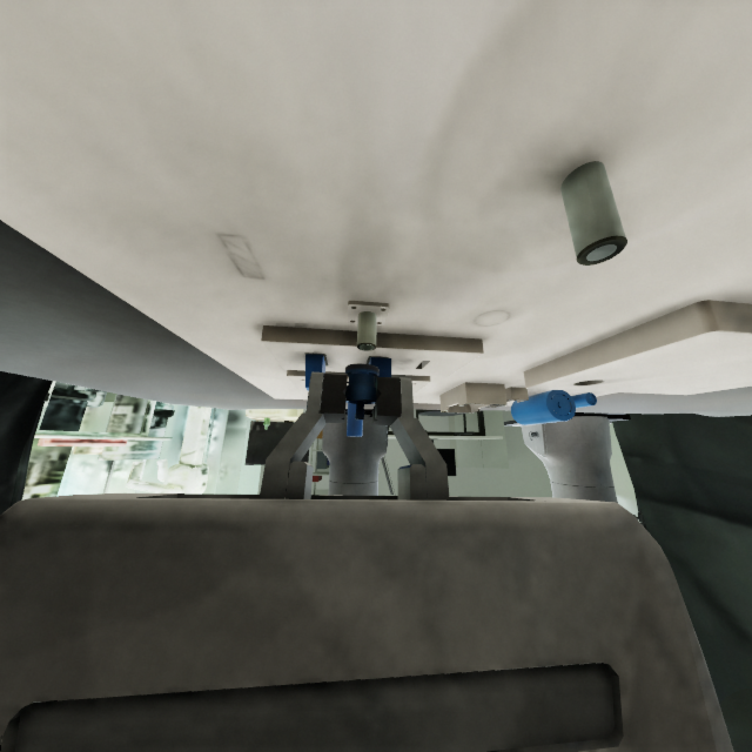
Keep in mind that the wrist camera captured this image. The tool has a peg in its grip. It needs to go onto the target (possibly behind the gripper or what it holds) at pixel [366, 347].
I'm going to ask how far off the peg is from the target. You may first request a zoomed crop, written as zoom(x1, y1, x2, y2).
zoom(290, 320, 420, 450)
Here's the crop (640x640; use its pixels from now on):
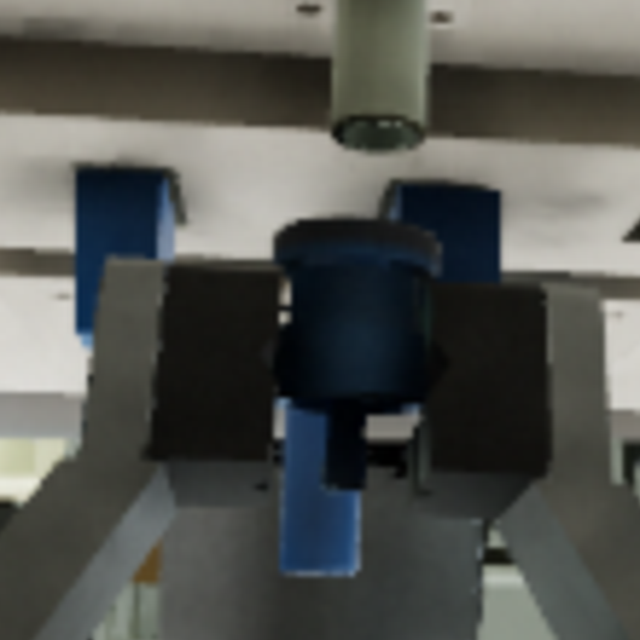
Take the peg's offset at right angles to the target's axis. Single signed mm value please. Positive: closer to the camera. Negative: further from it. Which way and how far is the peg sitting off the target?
-3.8
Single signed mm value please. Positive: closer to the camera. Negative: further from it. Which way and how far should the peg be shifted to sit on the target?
3.8
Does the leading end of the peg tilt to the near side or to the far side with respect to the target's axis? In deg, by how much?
2° to the near side
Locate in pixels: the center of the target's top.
(378, 137)
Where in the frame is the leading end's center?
(356, 237)
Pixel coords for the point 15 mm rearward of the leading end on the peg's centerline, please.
(347, 406)
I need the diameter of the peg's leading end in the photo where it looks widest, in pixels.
167
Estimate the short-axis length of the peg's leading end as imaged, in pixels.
43
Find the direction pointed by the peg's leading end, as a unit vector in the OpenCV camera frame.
[0.04, -0.97, 0.23]
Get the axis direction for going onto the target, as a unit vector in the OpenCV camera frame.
[0.01, -0.97, 0.26]
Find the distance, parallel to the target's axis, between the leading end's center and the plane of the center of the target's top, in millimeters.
8.0 mm
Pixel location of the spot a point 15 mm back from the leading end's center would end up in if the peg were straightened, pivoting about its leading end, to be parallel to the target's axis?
(352, 406)
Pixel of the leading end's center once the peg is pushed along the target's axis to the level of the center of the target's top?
(358, 152)
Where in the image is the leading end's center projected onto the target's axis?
(376, 225)
